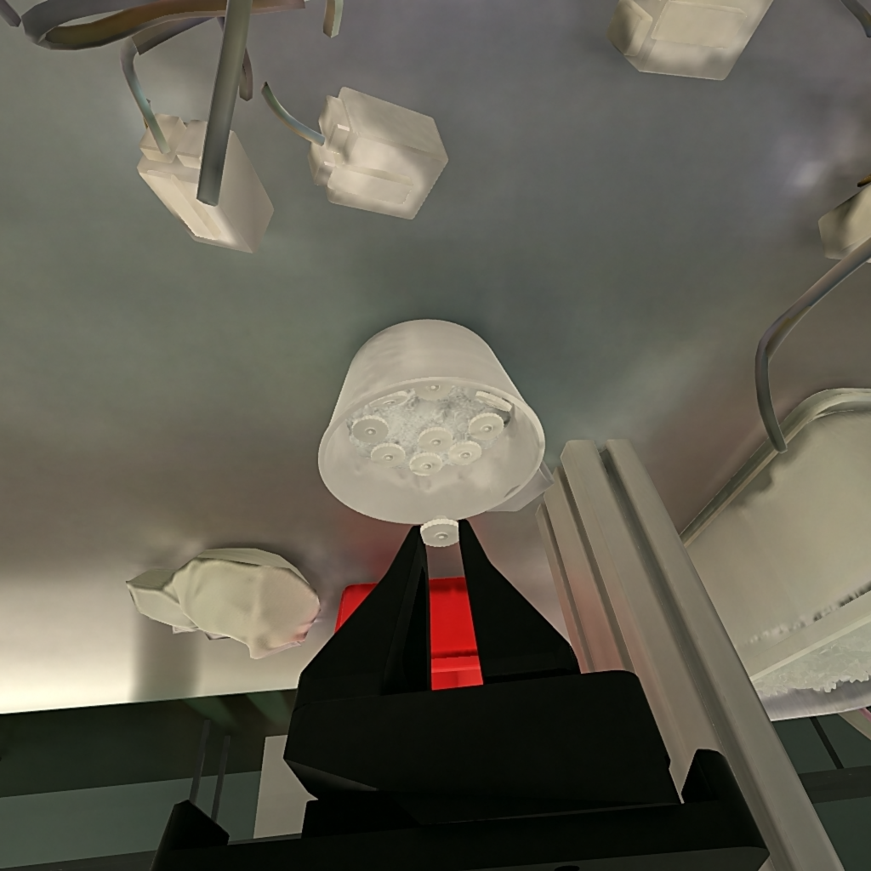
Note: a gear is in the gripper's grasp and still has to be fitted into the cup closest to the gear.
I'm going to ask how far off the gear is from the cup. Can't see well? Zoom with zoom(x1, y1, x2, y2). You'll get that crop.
zoom(170, 290, 630, 750)
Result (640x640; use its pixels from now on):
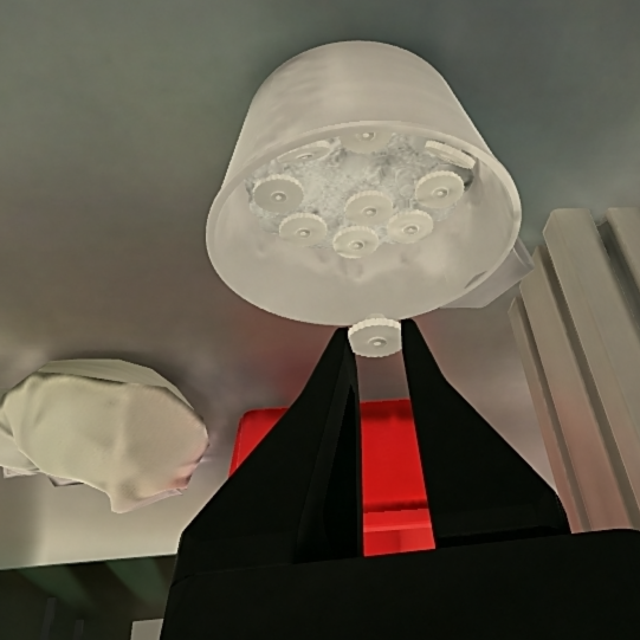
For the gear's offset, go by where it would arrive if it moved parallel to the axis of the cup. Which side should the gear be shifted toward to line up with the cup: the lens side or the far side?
the far side
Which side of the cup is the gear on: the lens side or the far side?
the lens side
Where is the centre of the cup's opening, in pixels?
(366,243)
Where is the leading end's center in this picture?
(375,318)
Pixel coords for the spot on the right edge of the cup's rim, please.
(513,225)
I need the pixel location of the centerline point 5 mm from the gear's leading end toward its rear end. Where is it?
(376,334)
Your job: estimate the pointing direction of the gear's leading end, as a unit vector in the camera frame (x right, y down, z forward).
[-0.06, -0.73, 0.68]
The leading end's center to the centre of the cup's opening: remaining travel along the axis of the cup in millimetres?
28 mm
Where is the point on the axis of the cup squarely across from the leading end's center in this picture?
(376,325)
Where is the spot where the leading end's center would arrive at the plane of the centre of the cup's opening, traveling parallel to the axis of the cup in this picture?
(365,235)
